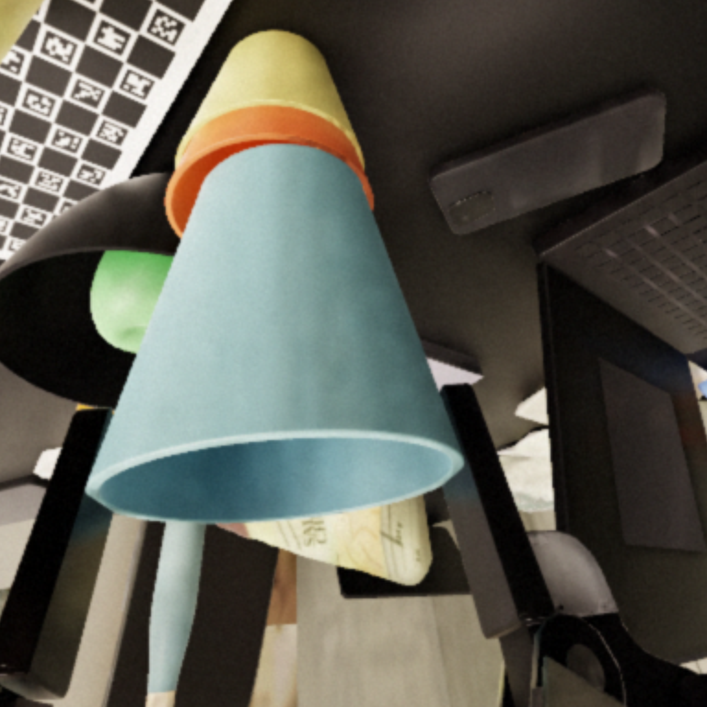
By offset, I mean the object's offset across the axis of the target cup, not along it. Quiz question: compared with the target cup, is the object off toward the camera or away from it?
Toward it

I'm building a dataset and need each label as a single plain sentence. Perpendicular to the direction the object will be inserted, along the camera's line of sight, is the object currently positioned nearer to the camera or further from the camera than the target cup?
It is positioned nearer to the camera.

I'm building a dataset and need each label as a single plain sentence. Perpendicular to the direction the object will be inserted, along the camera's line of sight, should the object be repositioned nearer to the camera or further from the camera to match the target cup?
It should be repositioned further from the camera.

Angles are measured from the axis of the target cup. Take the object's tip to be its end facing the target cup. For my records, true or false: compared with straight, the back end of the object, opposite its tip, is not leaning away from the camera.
False

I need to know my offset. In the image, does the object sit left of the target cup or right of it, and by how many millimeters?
Right of it, 4 mm

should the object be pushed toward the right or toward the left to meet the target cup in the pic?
toward the left

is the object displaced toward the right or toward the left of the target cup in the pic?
toward the right
